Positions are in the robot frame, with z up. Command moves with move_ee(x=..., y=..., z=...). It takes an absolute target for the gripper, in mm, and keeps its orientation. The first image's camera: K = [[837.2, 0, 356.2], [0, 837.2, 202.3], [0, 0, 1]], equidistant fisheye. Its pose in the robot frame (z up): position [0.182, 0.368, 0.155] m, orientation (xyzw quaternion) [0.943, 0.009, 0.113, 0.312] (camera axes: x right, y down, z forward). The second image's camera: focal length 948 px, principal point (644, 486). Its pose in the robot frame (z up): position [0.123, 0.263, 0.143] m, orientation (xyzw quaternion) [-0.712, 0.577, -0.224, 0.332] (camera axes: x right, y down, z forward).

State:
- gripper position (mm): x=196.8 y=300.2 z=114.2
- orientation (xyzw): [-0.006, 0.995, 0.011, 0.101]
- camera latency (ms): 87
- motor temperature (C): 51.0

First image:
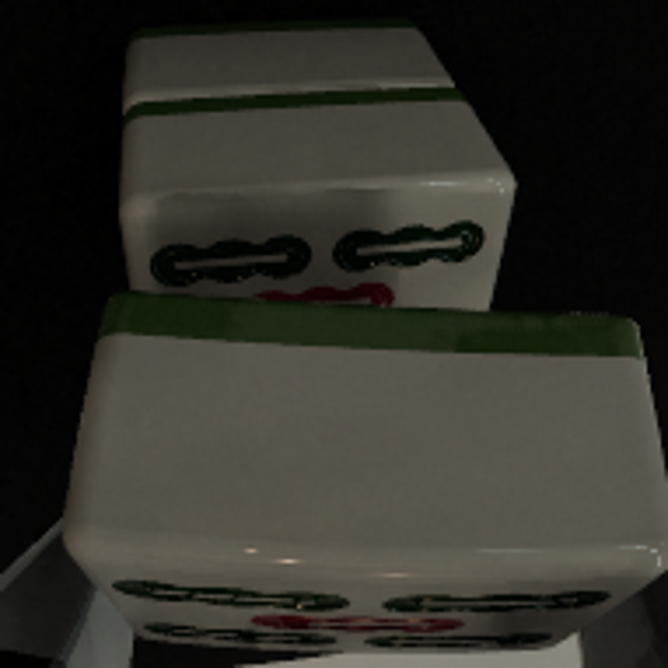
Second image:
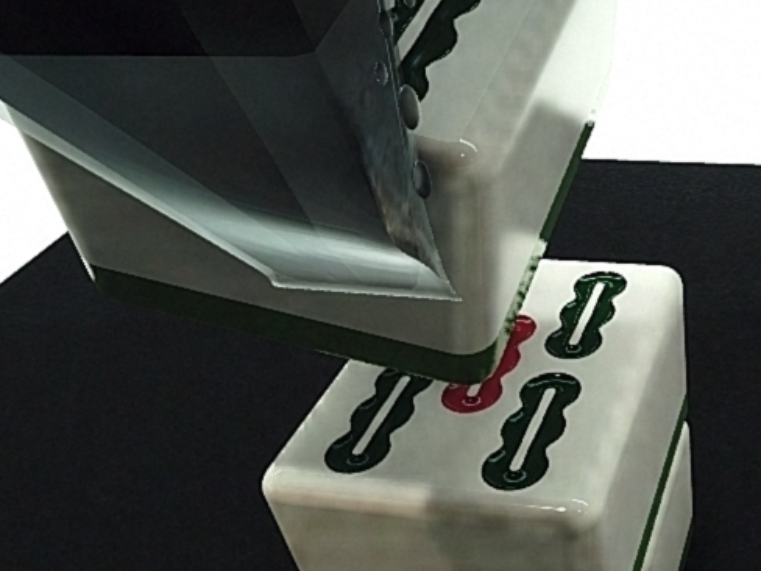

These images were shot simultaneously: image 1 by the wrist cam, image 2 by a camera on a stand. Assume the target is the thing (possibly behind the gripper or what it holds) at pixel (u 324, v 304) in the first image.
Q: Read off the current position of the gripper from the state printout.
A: x=196.8 y=300.2 z=114.2
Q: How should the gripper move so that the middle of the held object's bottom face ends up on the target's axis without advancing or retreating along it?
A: move_ee(x=197.2, y=293.7, z=114.2)
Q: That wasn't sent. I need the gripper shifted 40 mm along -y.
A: move_ee(x=196.8, y=260.2, z=114.2)
